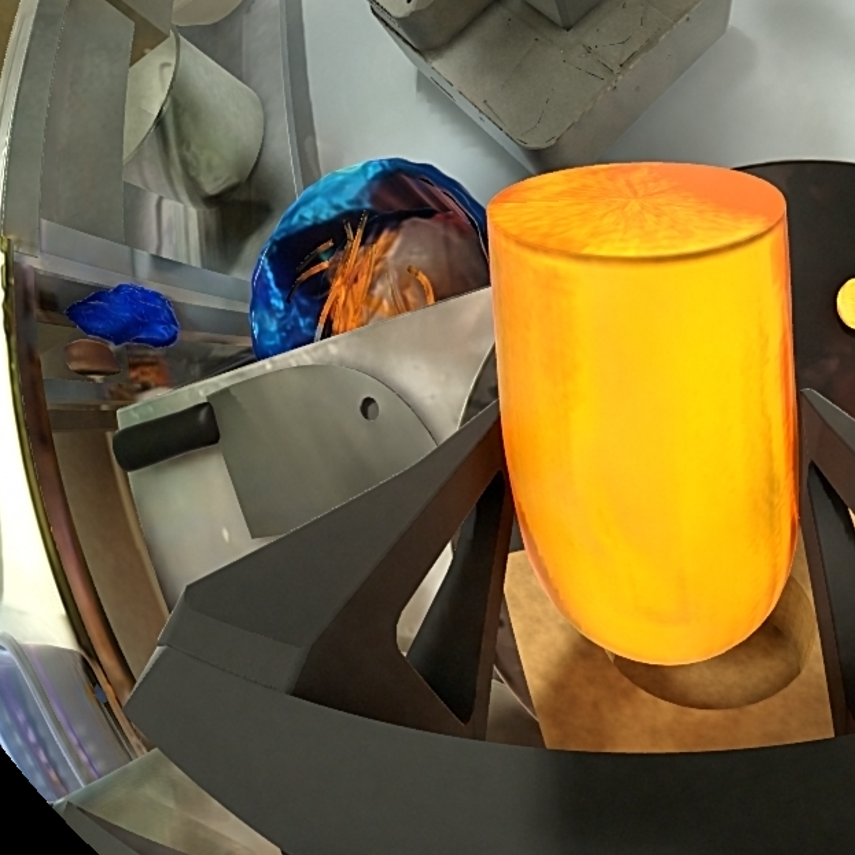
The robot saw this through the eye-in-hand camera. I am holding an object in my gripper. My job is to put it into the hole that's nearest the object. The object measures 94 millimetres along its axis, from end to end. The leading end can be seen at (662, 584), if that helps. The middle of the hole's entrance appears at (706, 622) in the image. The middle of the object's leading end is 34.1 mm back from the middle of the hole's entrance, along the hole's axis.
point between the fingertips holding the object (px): (653, 421)
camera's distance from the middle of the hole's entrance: 17.8 cm
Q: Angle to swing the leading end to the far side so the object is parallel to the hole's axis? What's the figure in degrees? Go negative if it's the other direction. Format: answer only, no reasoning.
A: 0
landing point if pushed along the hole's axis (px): (669, 649)
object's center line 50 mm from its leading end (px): (649, 430)
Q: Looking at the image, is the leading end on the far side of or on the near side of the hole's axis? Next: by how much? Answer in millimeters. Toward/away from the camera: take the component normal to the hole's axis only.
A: near side, 8.7 mm
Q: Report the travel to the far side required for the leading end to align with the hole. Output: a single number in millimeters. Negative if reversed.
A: 8.7
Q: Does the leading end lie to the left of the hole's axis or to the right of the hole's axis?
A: left
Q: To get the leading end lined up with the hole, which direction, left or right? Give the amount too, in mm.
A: right, 10.7 mm
